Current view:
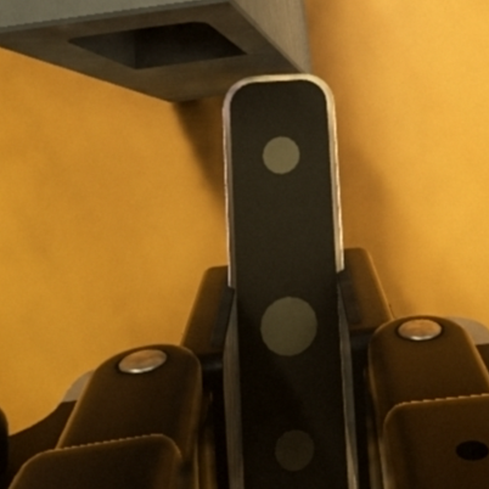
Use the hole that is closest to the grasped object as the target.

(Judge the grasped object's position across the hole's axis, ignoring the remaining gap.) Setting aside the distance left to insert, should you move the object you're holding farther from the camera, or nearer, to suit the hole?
Nearer
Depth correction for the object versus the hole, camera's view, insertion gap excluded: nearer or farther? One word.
nearer
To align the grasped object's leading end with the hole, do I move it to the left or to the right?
left
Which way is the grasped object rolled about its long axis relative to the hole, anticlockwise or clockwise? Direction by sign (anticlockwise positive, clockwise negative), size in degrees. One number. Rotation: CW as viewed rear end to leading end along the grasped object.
-9
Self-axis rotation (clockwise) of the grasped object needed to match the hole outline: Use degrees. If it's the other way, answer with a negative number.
-9
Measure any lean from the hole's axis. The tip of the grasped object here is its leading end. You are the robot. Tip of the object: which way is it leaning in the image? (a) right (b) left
a
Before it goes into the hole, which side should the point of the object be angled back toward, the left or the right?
It should be angled back toward the left.
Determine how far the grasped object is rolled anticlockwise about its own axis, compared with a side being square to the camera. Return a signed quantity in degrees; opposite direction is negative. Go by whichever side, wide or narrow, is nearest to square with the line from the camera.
+1
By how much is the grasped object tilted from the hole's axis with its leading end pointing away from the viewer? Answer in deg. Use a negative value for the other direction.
-6
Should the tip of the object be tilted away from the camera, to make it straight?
Yes
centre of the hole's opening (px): (165, 47)
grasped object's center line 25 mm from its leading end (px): (286, 226)
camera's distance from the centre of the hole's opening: 11.1 cm
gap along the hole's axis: 0.004 m
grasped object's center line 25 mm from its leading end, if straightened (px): (294, 226)
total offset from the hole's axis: 0.024 m
